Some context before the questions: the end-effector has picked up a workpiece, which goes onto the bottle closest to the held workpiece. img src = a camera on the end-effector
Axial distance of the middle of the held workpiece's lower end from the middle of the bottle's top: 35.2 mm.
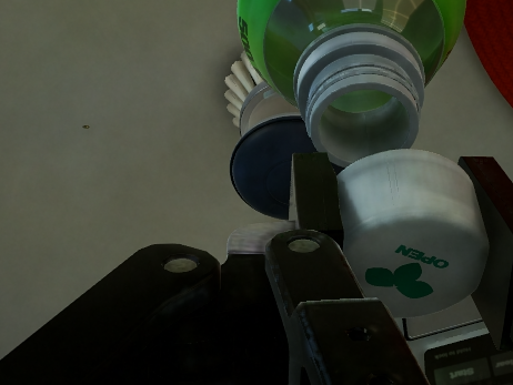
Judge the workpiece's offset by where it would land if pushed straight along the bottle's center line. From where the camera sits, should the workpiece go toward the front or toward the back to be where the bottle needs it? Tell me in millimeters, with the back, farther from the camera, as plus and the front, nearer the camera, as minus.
+7 mm

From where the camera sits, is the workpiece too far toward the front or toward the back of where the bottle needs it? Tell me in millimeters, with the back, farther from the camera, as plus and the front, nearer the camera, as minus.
-7 mm

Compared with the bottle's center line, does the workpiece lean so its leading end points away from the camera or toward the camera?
Toward

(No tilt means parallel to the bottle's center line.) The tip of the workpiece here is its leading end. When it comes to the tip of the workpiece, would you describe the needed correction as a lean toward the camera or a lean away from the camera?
Away
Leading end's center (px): (396, 203)
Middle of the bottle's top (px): (364, 128)
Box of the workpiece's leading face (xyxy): [320, 145, 474, 254]
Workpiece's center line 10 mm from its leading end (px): (403, 241)
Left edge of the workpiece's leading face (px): (320, 214)
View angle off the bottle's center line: 35.9°
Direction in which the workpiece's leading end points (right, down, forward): [-0.01, -0.68, 0.73]
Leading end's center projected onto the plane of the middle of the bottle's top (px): (381, 102)
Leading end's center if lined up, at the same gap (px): (376, 230)
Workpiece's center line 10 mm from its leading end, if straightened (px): (402, 238)
